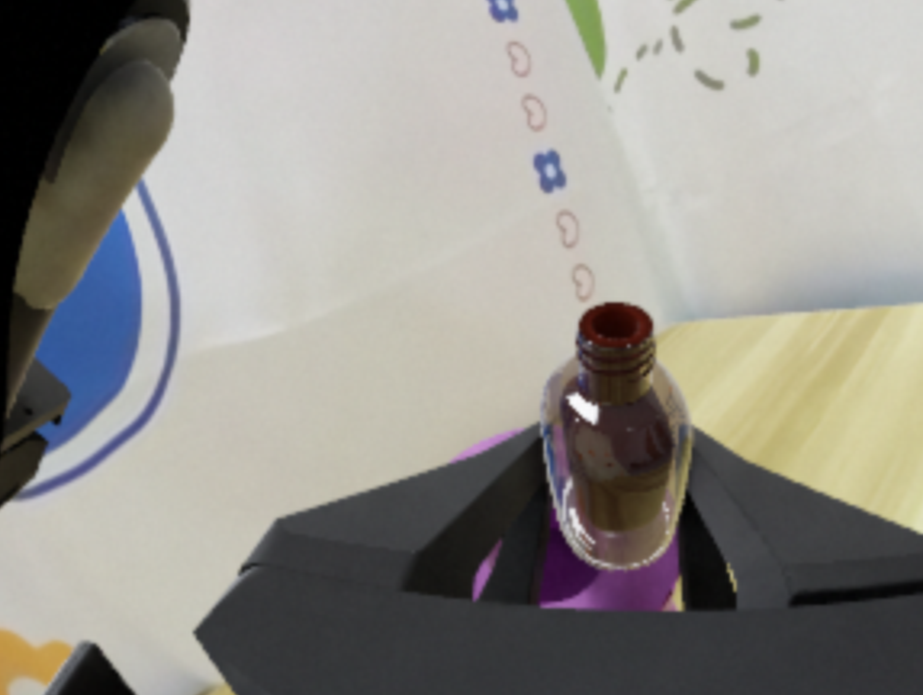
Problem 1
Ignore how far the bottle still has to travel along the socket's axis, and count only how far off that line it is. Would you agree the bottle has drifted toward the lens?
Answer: Yes
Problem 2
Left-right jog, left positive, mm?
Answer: 17.2 mm
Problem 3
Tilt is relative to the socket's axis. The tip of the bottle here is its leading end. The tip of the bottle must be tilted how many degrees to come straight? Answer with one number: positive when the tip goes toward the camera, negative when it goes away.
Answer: -5°
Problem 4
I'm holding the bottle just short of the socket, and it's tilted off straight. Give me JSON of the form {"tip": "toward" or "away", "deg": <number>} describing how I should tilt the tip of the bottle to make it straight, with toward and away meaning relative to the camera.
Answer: {"tip": "away", "deg": 5}
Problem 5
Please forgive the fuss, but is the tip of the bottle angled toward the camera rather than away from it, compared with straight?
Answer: Yes
